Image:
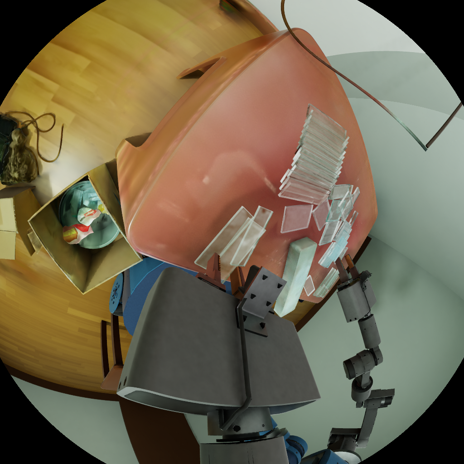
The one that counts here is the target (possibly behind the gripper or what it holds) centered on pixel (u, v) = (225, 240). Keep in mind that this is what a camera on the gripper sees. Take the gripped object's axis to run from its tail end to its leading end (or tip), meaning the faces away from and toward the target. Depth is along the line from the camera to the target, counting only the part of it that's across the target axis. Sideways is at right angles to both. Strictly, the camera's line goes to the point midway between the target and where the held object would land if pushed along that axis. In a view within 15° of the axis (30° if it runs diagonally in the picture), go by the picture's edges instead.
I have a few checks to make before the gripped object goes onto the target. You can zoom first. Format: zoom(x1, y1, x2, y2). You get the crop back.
zoom(170, 180, 290, 300)
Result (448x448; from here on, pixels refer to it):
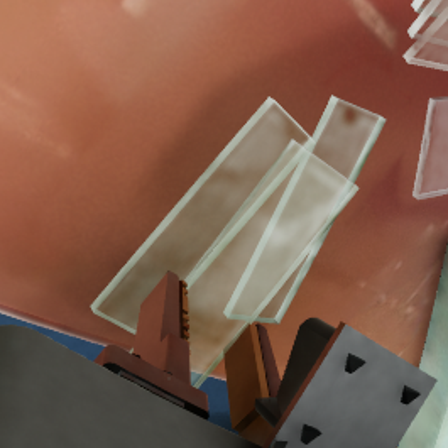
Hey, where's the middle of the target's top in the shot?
[206, 226]
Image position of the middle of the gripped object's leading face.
[234, 278]
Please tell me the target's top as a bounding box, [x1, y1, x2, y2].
[92, 99, 317, 339]
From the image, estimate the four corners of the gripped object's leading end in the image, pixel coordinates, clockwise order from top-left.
[292, 138], [355, 184], [183, 397], [120, 364]
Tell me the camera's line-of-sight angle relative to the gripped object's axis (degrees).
28
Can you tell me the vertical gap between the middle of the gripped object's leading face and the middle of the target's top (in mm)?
20.2
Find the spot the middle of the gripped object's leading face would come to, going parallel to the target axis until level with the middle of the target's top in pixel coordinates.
[207, 246]
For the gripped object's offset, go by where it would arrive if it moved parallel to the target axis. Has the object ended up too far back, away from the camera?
Yes
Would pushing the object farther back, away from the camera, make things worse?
Yes
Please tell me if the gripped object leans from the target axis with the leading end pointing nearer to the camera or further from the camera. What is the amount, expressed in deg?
18° further
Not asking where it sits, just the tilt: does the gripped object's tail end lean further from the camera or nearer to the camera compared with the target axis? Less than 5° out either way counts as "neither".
nearer
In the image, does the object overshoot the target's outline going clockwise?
No.
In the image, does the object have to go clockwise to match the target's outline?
Yes.
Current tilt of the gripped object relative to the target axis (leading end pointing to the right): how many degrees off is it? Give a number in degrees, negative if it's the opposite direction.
9
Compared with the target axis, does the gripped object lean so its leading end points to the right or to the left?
right
